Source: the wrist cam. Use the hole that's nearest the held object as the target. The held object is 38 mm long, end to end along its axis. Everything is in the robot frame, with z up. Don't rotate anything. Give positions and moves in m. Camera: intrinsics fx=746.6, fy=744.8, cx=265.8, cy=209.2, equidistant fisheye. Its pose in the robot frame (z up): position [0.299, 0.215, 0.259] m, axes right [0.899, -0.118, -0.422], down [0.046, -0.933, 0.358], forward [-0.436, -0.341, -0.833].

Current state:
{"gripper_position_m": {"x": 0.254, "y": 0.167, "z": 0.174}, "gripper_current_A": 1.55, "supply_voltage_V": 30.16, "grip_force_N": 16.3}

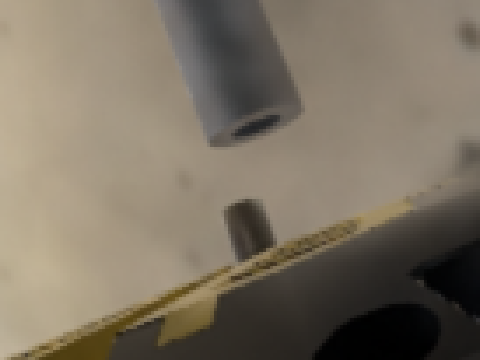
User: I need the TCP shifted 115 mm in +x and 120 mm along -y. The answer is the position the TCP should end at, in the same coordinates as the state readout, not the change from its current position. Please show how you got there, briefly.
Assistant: Now at {"x": 0.254, "y": 0.167, "z": 0.174}
Move by {"x": 0.115, "y": -0.120, "z": 0.000}
x: 0.254 + 0.115 = 0.369
y: 0.167 - 0.120 = 0.047
z: 0.174 + 0.000 = 0.174
Final answer: {"x": 0.369, "y": 0.047, "z": 0.174}
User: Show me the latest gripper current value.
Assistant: 1.55 A
